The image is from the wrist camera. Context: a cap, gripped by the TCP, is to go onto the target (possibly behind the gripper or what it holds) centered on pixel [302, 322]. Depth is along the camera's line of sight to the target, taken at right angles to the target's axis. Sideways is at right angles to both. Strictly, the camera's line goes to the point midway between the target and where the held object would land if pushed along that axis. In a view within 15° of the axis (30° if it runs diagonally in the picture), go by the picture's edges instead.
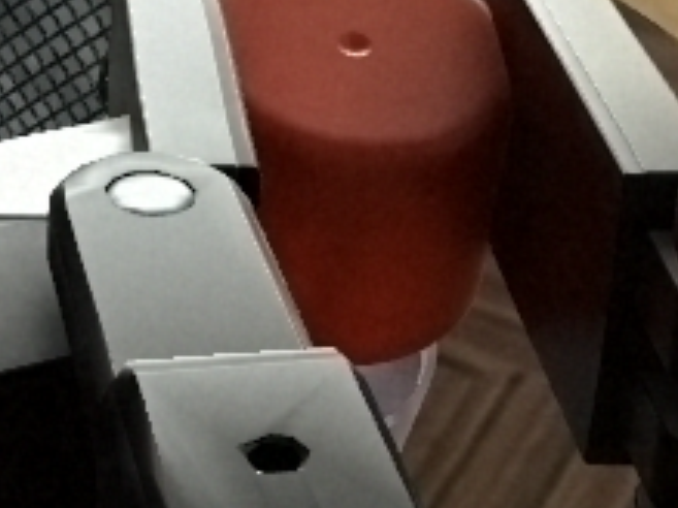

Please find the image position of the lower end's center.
(320, 242)

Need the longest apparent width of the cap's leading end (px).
326

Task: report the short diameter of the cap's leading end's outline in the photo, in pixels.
233

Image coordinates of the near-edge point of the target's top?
(264, 431)

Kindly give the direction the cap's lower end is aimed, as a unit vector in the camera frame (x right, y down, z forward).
[-0.05, 0.80, 0.60]

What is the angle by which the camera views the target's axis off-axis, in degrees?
38

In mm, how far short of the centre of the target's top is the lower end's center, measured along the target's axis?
10.8 mm

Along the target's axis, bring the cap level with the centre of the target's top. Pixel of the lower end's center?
(292, 321)

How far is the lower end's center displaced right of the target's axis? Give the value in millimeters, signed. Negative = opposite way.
-0.8

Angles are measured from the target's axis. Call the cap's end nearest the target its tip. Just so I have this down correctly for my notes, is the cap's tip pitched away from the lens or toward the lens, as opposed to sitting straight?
Toward

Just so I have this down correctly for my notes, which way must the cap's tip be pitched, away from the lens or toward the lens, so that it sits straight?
Away
